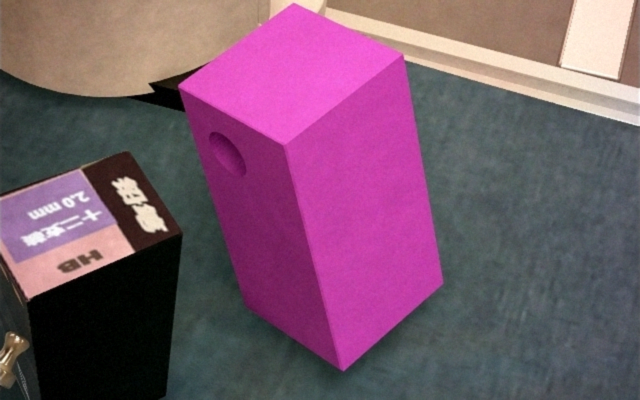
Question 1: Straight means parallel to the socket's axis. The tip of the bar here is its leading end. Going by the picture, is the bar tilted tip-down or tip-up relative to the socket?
tip-up
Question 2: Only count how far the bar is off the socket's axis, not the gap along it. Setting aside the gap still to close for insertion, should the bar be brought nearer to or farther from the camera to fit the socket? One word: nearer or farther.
nearer
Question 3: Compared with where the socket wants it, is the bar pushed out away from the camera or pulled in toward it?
Pushed out
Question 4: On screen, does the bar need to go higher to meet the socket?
Yes
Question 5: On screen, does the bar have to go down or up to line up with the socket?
Up
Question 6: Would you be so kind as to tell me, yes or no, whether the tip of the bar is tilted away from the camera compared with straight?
No
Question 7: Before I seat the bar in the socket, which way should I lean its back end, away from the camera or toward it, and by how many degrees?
Toward the camera, by 10 degrees.
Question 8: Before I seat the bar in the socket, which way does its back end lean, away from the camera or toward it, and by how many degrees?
Away from the camera, by 10 degrees.
